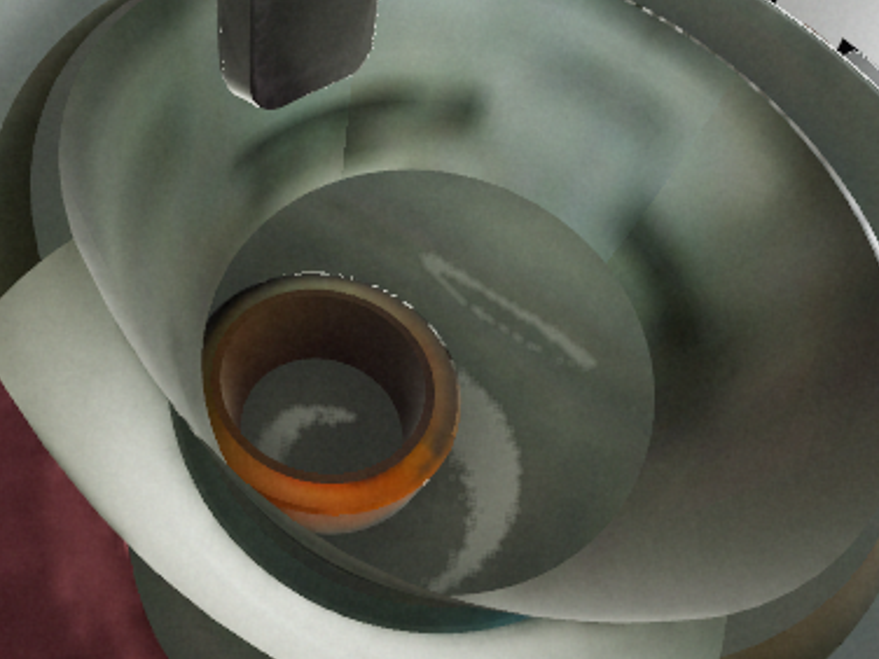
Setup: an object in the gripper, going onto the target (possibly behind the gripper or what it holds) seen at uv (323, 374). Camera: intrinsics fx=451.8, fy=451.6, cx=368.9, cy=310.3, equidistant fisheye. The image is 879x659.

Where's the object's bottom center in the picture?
(456, 332)
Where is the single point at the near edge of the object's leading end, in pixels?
(388, 630)
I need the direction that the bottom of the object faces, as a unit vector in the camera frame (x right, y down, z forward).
[-0.12, 0.54, 0.84]
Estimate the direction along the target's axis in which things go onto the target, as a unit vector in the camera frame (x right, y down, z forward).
[-0.10, 0.58, 0.81]
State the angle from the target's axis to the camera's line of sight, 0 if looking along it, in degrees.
28
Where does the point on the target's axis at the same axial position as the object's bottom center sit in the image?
(325, 341)
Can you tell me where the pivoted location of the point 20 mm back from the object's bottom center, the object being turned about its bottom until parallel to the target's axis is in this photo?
(497, 241)
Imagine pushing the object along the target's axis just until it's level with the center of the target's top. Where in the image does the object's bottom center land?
(441, 364)
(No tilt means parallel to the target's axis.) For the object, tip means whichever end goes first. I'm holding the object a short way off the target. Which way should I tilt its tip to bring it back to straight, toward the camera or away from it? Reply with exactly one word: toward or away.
toward
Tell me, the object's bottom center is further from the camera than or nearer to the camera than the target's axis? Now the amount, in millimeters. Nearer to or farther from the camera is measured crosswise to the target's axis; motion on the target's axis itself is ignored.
7.7 mm further
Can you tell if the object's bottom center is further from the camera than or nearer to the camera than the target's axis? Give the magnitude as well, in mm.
7.7 mm further
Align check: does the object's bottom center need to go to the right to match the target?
No
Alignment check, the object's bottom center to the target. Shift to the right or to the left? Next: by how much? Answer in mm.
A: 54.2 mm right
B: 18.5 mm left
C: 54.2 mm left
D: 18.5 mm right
B
